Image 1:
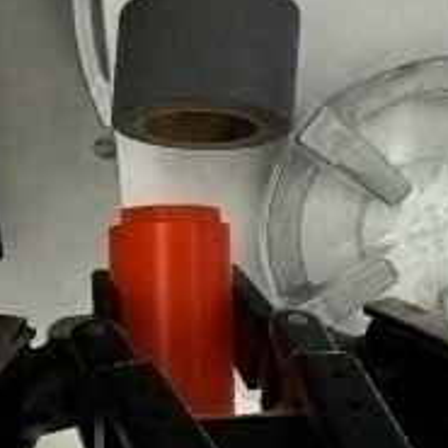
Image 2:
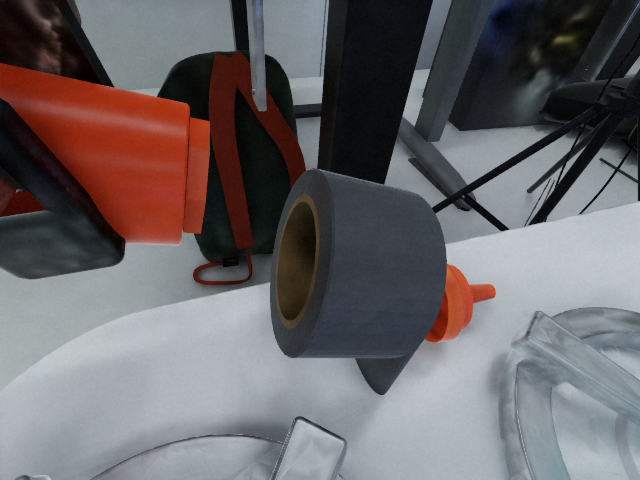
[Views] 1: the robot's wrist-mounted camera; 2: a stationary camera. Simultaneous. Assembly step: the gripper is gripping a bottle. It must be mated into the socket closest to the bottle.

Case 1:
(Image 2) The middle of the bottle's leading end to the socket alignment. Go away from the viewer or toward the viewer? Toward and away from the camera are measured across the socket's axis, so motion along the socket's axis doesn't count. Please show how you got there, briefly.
Image 2: leading end at (203, 179), socket at (293, 259)
Image 1: leading end at (168, 210), socket at (199, 129)
Let g be the gap along the axis, d the offset away from image 2's camera, and s the offset downward in image 2
s ≈ -18.7 mm
In image 2 it looks 26.1 mm out along the axis: 0.95 g + 0.3 d + 0.03 s = 26.1
In image 1 it looks -7.2 mm across the axis (right is positive): -0.79 d + 0.61 s = -7.2
Solving: g = 29.7 mm, d = -5.3 mm
Answer: Away
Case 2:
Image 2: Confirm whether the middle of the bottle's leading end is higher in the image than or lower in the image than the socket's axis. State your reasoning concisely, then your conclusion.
Leading end at (203, 179), socket at (293, 259)
Gap along the axis ≈ 29.5 mm
Pushed straight in, it lands at (308, 200)
Its miss has a component of 60.9 px toward the top of the picture
Scale that way ≈ 3.26 px/mm
Offset = 60.9 / 3.26 = 18.7 mm
Answer: Higher
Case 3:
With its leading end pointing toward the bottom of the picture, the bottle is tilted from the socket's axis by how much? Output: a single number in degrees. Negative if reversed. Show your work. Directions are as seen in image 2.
Leading end at (203, 179)
20 mm back along its center line: (114, 167)
If it were straight, that would be at (116, 162)
The difference has a component of 5.6 px toward the bottom of the picture
At about 4.19 px/mm, that's 5.6 / 4.19 = 1.3 mm
Its tail end leans asin(1.3 / 20) = 4° that way, so its leading end points toward the top of the picture
Answer: -4
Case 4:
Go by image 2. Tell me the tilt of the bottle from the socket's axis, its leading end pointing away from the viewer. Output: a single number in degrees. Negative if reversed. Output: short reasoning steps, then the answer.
If it were straight, the bottle would be seen about 90° from end-on
It's seen about 87° from end-on
Its tail end leans 90 - 87 = 3° toward the viewer, so its leading end points away from the viewer
Answer: 3
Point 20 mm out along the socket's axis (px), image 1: (194, 189)
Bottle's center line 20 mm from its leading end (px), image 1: (168, 278)
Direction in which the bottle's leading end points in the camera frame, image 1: [0.00, -1.00, 0.02]
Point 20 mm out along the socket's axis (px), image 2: (228, 251)
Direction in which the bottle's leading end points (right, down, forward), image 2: [0.91, 0.07, 0.41]
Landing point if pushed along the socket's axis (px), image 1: (175, 111)
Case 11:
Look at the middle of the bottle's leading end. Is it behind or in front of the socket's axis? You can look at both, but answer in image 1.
In front
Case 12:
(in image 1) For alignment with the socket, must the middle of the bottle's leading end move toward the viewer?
No
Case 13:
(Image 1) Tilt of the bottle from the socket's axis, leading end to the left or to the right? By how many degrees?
4 degrees left
